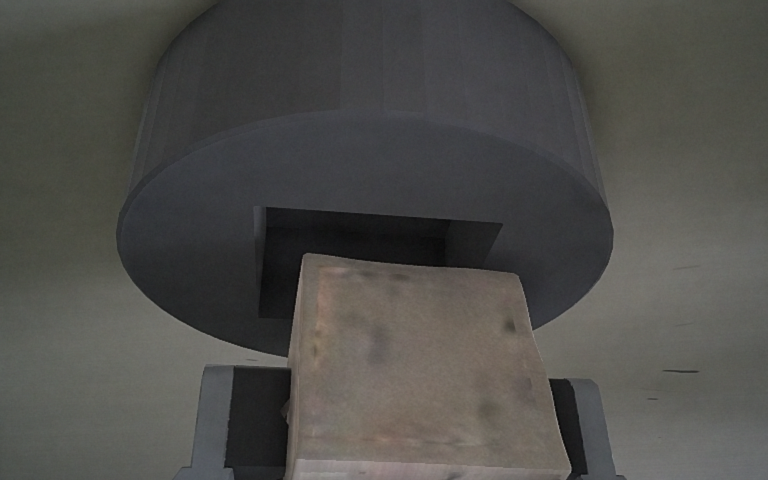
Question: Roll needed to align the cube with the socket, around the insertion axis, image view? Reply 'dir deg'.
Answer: ccw 3
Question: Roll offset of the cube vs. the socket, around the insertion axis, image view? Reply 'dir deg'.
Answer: cw 3
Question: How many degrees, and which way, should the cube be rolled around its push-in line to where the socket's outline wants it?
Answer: 3° counterclockwise.
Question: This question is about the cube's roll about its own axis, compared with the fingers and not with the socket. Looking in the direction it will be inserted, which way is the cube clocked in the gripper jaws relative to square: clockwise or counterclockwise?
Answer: Clockwise
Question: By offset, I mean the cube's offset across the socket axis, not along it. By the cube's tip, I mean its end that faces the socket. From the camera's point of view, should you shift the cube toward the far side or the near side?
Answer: The near side
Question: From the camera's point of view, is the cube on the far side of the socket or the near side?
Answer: The far side
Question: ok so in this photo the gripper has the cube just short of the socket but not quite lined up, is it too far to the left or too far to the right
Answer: too far to the right
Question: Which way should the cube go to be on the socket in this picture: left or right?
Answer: left
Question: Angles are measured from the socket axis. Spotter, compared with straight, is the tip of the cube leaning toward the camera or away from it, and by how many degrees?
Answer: Away from the camera, 15°
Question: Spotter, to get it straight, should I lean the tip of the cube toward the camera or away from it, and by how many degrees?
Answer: Toward the camera, 15°
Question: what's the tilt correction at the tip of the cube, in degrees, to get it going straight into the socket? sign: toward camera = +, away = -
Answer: +15°
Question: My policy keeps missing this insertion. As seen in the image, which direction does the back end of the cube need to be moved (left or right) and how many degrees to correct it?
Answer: Left, 3 degrees
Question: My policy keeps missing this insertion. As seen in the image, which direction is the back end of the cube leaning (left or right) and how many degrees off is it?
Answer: Right, 3 degrees
